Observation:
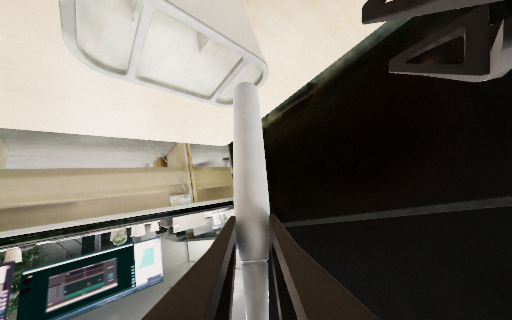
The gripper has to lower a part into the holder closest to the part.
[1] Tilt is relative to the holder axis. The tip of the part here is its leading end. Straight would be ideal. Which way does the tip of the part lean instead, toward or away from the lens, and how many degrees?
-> Away from the lens, 14°

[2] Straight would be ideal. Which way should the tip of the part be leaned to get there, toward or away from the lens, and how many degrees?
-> Toward the lens, 14°

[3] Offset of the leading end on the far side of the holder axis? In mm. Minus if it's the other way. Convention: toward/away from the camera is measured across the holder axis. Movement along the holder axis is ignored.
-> -12.0

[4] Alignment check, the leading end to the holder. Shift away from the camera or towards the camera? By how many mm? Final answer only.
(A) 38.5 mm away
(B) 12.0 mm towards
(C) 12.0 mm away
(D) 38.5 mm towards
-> C

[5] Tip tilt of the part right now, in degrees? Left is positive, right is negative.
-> -8°

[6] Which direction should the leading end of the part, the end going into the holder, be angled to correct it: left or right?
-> left
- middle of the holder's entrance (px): (240, 88)
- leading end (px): (245, 91)
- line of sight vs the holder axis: 52°
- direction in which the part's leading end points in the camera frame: [-0.06, -0.87, 0.49]
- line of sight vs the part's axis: 39°
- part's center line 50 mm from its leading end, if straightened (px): (257, 137)
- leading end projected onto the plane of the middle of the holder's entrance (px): (242, 79)
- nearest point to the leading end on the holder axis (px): (243, 99)
